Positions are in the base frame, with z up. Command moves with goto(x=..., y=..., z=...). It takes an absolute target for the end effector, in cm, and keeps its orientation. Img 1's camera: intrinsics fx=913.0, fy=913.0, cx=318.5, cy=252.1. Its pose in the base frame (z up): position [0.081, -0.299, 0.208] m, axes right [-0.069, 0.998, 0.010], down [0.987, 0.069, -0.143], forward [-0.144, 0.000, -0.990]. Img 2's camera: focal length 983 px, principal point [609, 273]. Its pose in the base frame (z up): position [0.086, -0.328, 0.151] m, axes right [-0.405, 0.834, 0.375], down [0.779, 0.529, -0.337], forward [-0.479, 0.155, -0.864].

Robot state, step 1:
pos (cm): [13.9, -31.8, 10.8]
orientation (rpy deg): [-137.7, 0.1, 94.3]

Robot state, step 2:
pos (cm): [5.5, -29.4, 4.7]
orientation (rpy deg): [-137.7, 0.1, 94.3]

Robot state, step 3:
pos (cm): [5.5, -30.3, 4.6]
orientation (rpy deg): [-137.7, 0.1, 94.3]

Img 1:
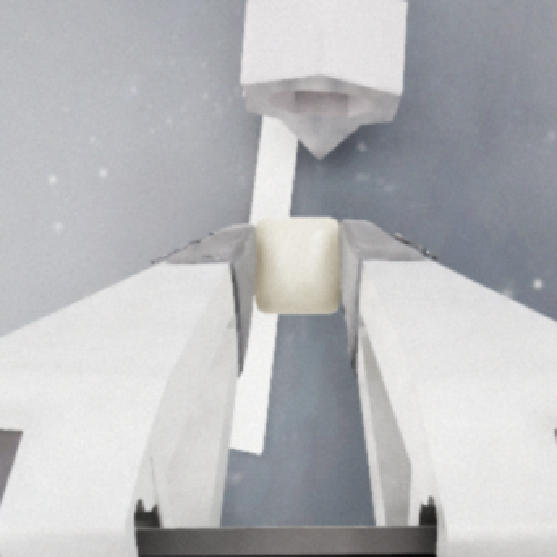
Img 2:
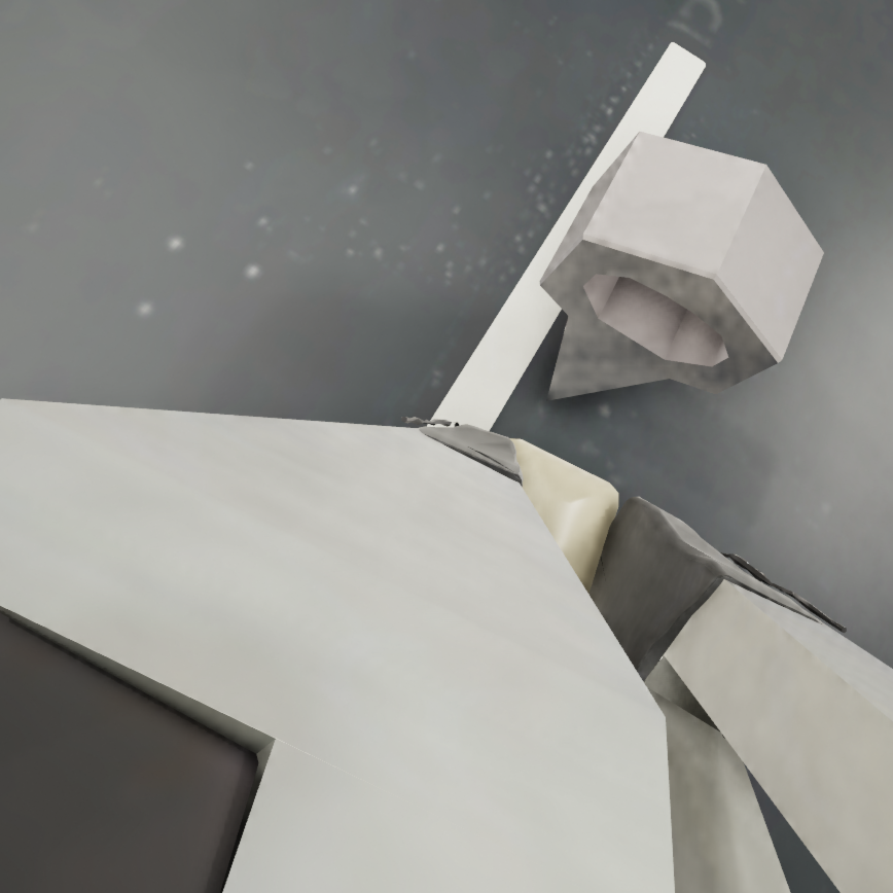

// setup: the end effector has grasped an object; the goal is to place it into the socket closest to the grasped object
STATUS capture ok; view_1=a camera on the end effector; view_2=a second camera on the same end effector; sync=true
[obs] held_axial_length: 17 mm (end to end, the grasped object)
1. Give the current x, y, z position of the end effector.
[5.5, -30.3, 4.6]

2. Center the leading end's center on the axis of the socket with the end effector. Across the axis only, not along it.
goto(x=5.5, y=-30.0, z=4.6)

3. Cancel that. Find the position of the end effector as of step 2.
[5.5, -29.4, 4.7]
